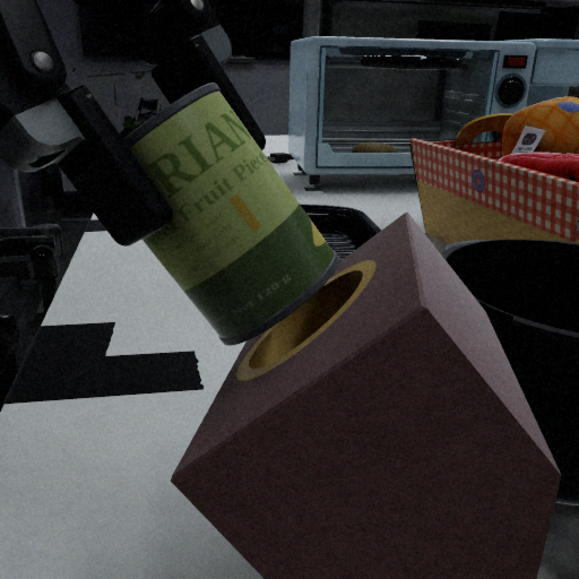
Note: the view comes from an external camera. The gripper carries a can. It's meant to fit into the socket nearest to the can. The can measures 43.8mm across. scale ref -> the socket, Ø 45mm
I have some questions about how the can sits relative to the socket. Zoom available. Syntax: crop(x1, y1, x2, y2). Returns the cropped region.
crop(60, 40, 410, 390)
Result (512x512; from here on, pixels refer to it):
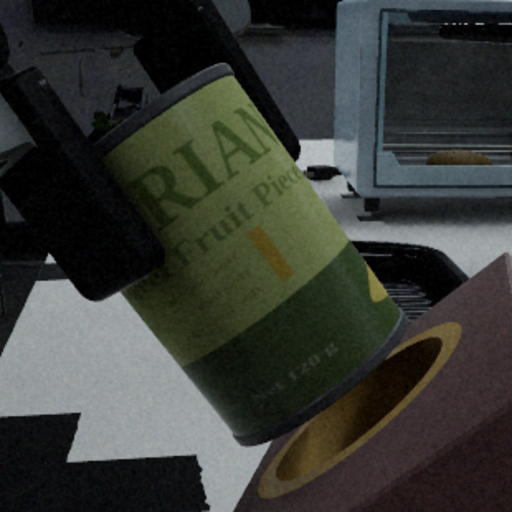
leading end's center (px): (322, 378)
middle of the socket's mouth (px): (357, 406)
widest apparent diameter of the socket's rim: 215 px
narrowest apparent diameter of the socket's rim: 46 px
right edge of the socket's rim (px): (438, 337)
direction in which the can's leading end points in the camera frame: [0.58, 0.78, 0.22]
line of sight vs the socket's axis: 77.9°
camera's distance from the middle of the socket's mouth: 17.5 cm
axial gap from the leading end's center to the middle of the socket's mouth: 9.3 mm
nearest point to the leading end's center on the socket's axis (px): (328, 373)
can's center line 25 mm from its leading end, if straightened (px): (243, 287)
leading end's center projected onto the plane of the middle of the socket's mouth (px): (350, 412)

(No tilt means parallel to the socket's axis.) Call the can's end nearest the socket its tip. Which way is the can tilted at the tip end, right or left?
Left

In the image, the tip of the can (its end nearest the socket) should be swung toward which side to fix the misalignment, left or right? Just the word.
right

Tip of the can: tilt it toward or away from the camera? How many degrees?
Toward, 4.1°

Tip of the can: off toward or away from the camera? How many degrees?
Away, 4.1°
